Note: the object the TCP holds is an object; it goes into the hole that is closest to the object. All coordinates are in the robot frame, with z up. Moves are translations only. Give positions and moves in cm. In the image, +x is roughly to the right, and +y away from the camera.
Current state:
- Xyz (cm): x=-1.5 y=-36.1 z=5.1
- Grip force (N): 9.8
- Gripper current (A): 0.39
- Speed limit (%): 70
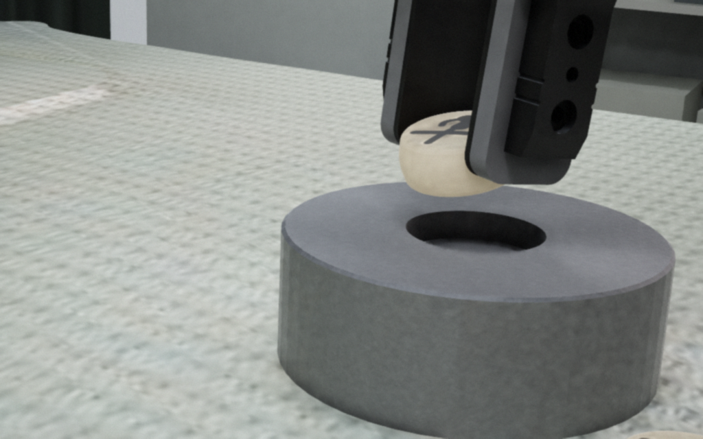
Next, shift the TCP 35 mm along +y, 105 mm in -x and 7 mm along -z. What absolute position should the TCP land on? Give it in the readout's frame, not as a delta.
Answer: x=-12.0 y=-32.6 z=4.4
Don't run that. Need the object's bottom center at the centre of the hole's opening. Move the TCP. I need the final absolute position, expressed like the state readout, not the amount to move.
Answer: x=-1.1 y=-35.9 z=3.9
